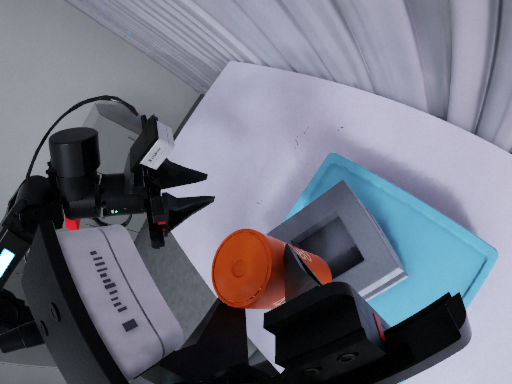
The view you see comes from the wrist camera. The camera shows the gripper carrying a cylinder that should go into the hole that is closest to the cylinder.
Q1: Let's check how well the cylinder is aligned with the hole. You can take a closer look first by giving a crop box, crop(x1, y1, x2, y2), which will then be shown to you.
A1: crop(170, 144, 410, 384)
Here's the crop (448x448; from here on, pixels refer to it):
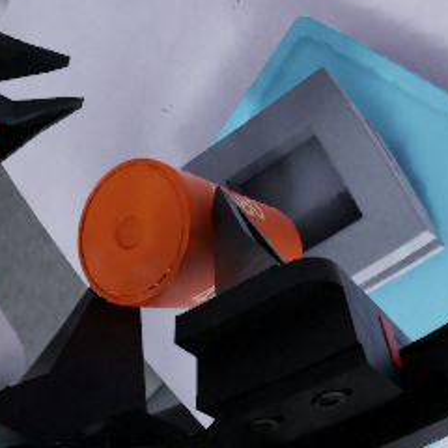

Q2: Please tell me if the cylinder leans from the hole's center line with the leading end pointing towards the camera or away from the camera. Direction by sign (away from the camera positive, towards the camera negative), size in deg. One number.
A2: -4

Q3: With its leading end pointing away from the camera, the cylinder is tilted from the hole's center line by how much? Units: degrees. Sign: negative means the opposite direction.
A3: -4

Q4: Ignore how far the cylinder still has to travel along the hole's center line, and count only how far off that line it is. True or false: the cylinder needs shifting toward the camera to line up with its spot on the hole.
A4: True

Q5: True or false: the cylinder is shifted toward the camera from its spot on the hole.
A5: False

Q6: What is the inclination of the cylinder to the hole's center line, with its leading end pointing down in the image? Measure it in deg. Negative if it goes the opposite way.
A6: +4

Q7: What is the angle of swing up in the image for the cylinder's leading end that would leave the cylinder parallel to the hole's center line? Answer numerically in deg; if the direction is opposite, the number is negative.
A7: +4
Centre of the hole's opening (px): (289, 198)
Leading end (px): (253, 257)
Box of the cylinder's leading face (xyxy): [208, 205, 303, 310]
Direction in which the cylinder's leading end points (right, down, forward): [0.62, 0.37, 0.69]
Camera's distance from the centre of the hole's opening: 22.2 cm
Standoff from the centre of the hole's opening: 10.9 mm
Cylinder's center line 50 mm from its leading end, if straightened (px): (193, 254)
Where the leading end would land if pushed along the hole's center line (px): (263, 257)
